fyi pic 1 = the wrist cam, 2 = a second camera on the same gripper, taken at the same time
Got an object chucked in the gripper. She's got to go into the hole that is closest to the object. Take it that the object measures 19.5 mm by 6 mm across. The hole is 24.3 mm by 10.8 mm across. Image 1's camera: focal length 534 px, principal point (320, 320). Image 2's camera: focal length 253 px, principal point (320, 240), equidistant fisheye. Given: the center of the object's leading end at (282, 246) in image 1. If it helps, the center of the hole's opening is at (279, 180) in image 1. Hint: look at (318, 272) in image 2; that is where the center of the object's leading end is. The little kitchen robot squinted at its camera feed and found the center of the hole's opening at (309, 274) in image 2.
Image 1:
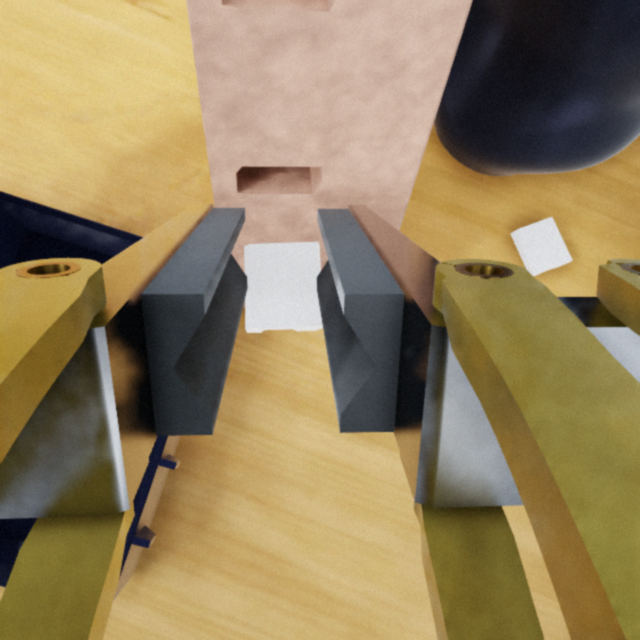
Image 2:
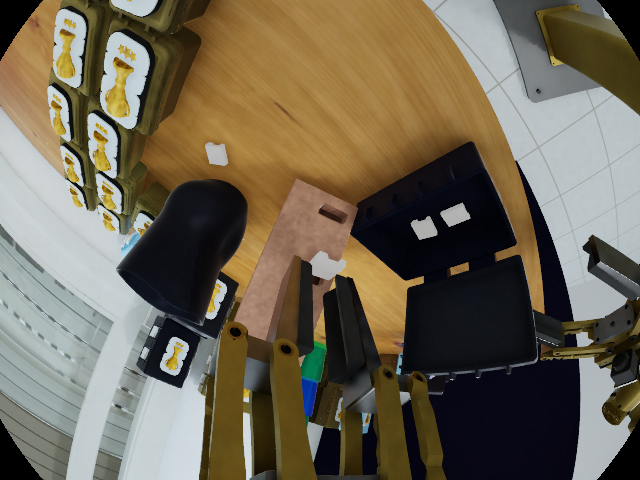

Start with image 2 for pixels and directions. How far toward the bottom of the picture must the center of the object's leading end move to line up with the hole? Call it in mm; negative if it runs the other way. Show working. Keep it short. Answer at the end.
Leading end at (318, 272), hole at (309, 274)
Gap along the axis ≈ 23.3 mm
Pushed straight in, it lands at (309, 274)
Its miss has a component of 0.1 px toward the top of the picture
Scale that way ≈ 1.32 px/mm
Offset = 0.1 / 1.32 = 0.1 mm
=> 0.1
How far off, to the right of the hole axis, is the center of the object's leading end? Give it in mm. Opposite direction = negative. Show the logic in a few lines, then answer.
Leading end at (318, 272), hole at (309, 274)
Gap along the axis ≈ 23.3 mm
Pushed straight in, it lands at (309, 274)
Its miss has a component of 0.3 px right
Scale that way ≈ 1.29 px/mm
Offset = 0.3 / 1.29 = 0.2 mm
=> 0.2
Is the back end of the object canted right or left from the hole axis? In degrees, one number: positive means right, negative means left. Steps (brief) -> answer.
Leading end at (318, 272)
20 mm back along its center line: (330, 260)
If it were straight, that would be at (327, 269)
The difference has a component of 3.6 px right
At about 1.6 px/mm, that's 3.6 / 1.6 = 2.2 mm
Its back end leans asin(2.2 / 20) = 6° that way, so its leading end points left
=> 6
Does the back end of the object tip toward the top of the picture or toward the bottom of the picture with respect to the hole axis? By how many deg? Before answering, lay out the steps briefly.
Leading end at (318, 272)
20 mm back along its center line: (330, 260)
If it were straight, that would be at (327, 269)
The difference has a component of 9.2 px toward the top of the picture
At about 1.67 px/mm, that's 9.2 / 1.67 = 5.5 mm
Its back end leans asin(5.5 / 20) = 16° that way, so its leading end points toward the bottom of the picture
=> up, 16°
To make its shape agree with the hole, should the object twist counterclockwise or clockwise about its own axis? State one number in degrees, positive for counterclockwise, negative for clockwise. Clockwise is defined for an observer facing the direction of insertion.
-4
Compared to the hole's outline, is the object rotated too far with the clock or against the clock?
against
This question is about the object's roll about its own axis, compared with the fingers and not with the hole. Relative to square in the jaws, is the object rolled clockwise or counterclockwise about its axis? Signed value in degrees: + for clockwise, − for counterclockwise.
-2
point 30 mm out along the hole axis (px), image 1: (284, 267)
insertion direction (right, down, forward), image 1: [-0.08, -0.87, 0.49]
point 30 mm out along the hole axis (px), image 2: (320, 271)
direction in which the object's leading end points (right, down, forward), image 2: [-0.37, 0.45, 0.81]
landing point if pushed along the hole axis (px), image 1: (279, 181)
